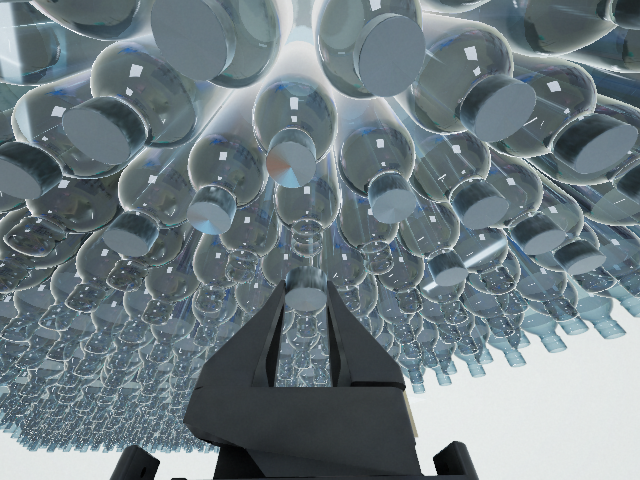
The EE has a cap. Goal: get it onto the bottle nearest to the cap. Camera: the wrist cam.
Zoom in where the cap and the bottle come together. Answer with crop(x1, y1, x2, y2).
crop(240, 210, 360, 330)
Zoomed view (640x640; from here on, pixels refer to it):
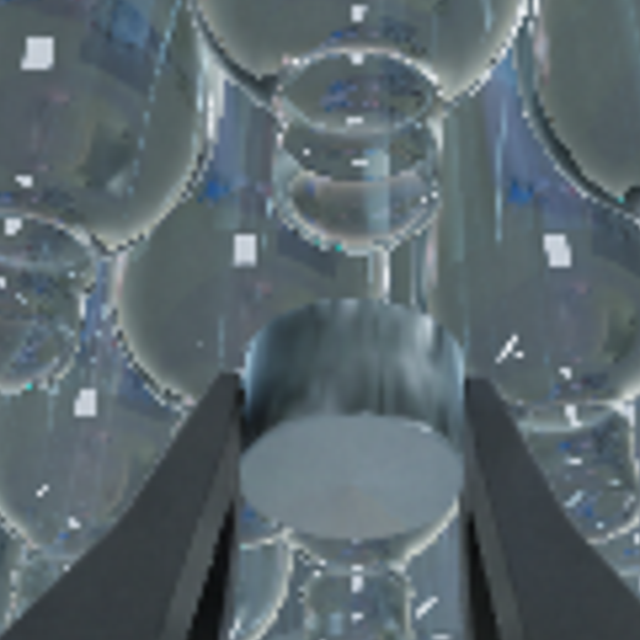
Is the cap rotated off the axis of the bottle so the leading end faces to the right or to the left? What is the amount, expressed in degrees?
right, 1 deg
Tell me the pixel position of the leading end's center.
[355, 366]
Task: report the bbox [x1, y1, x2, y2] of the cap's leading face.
[246, 298, 462, 427]
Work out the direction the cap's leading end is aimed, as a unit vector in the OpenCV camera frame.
[-0.02, -0.71, 0.71]
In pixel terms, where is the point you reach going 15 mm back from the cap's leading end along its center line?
[352, 468]
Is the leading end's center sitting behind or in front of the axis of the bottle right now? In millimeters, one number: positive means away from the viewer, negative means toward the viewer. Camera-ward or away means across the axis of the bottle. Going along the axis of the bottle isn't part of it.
1.9
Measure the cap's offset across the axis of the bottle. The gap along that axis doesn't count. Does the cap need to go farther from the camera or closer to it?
Closer to the camera, by 1.9 mm.
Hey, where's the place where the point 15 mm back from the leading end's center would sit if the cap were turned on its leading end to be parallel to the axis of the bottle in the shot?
[354, 468]
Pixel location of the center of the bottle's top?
[358, 198]
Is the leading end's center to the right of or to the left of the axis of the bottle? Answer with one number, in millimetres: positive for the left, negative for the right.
0.3
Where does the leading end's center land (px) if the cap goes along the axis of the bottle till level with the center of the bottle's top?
[355, 207]
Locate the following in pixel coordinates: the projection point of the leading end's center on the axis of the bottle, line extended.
[357, 358]
